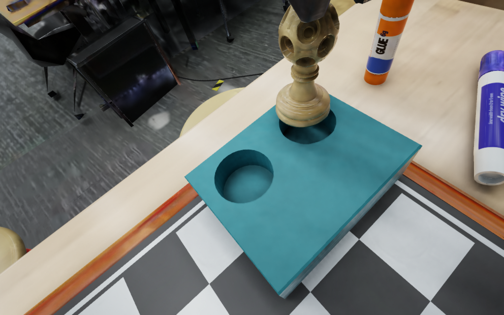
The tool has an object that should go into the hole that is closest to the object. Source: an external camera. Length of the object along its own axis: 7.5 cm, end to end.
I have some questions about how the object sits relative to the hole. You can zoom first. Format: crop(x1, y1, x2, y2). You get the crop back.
crop(220, 0, 400, 180)
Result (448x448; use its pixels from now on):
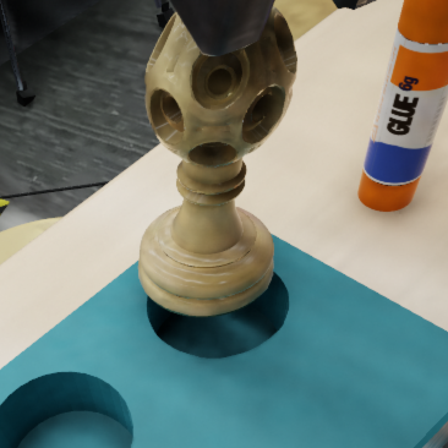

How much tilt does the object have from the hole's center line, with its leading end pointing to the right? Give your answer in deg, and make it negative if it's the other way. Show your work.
Leading end at (203, 270)
30 mm back along its center line: (211, 155)
If it were straight, that would be at (202, 161)
The difference has a component of 9.1 px to the right
At about 5.37 px/mm, that's 9.1 / 5.37 = 1.7 mm
Its top leans asin(1.7 / 30) = 3° that way, so its leading end points to the left
Answer: -3

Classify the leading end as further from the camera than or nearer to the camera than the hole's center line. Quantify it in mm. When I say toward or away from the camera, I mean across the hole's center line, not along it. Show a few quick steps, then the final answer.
Leading end at (203, 270), hole at (215, 301)
Gap along the axis ≈ 6.9 mm
Pushed straight in, it lands at (204, 290)
Its miss has a component of 11.3 px further from the camera
Scale that way ≈ 3.2 px/mm
Offset = 11.3 / 3.2 = 3.5 mm
Answer: 3.5 mm further

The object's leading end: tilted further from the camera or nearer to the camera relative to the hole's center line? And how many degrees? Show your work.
If it were straight, the object would be seen about 43° from end-on
It's seen about 46° from end-on
Its top leans 46 - 43 = 3° further from the camera, so its leading end points nearer to the camera
Answer: 3 deg nearer

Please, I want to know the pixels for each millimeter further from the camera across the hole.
3.2
